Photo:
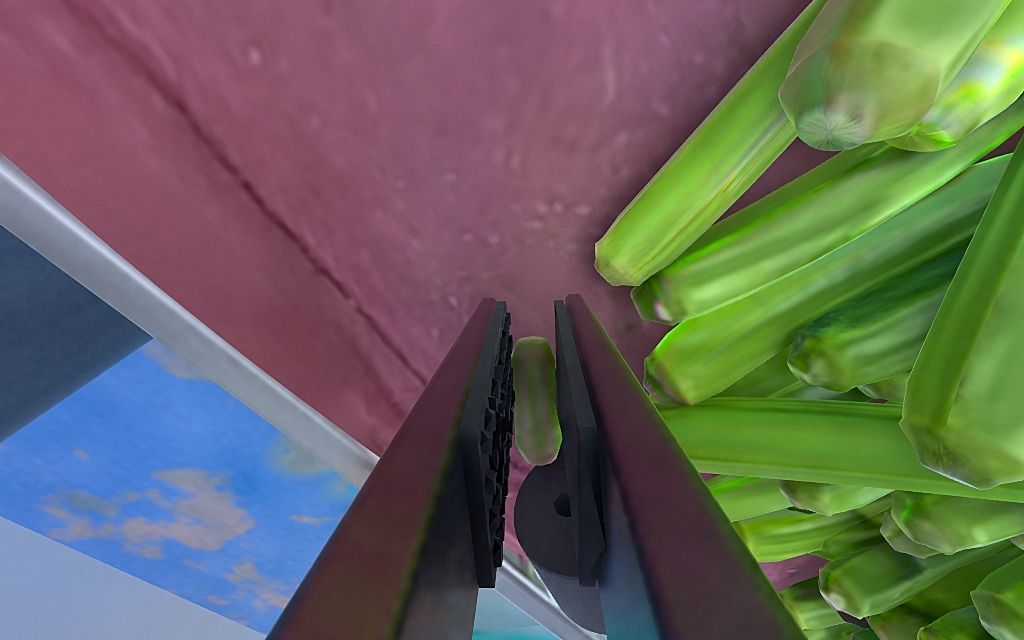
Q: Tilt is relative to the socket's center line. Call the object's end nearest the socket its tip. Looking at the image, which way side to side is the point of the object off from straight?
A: Left

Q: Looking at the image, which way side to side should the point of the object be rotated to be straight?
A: Right

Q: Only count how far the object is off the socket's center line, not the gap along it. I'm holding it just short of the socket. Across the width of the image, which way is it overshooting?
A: To the left.

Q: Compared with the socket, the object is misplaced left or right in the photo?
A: Left

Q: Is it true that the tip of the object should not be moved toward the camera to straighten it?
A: Yes

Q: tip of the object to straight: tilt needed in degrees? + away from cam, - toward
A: +8.1°

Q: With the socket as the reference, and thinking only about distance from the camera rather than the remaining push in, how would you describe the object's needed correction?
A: Closer to the camera

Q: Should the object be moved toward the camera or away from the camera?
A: toward the camera
